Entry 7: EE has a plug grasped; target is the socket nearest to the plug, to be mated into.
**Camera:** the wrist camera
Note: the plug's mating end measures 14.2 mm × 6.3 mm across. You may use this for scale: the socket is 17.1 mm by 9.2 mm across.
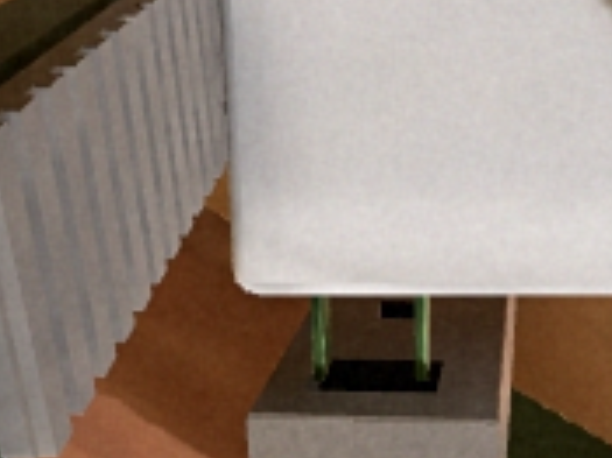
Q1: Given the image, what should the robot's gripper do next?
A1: Twist the plug 4 deg clockwise, as seen from its rear end. Shift the plug 2.6 mm to the far side. Then guide it straight in.
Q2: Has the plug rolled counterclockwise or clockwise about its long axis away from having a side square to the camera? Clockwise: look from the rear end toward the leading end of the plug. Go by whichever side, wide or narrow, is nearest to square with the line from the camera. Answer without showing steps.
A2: clockwise
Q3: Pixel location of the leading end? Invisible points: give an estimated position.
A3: (372, 371)
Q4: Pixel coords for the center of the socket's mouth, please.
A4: (375, 375)
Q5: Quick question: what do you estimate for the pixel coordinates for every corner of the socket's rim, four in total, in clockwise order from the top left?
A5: (318, 358), (443, 361), (436, 393), (302, 390)
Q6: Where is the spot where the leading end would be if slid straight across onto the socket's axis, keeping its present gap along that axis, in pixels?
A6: (374, 362)
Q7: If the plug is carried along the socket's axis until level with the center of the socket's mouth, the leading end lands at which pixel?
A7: (373, 384)
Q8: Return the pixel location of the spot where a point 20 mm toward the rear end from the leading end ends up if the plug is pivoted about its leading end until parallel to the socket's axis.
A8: (368, 221)
